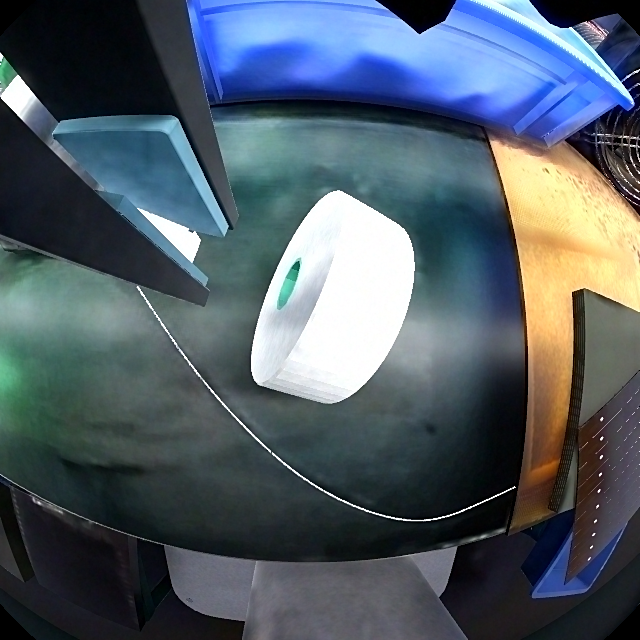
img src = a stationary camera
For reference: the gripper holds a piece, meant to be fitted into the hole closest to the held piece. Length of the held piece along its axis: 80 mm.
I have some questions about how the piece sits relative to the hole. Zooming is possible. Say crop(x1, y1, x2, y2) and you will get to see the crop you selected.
crop(160, 220, 350, 410)
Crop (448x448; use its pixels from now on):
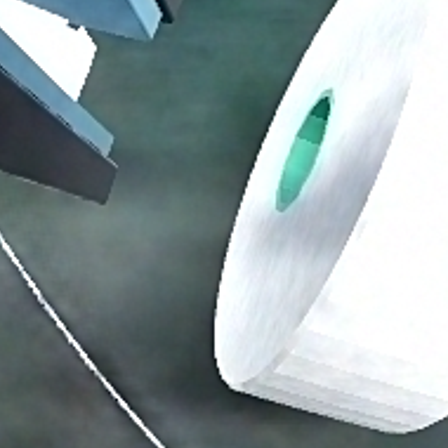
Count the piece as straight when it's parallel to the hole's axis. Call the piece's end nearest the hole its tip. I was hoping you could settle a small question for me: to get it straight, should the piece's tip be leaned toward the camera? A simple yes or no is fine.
Yes
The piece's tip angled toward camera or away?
away
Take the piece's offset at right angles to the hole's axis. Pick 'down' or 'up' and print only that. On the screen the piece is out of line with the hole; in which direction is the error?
down
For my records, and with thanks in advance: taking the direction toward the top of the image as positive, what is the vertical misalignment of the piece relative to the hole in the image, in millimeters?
-2.6 mm
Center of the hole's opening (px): (303, 149)
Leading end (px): (80, 84)
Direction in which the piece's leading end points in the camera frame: [0.81, 0.31, 0.51]
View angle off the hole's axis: 77°
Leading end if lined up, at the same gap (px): (91, 62)
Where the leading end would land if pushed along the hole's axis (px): (298, 171)
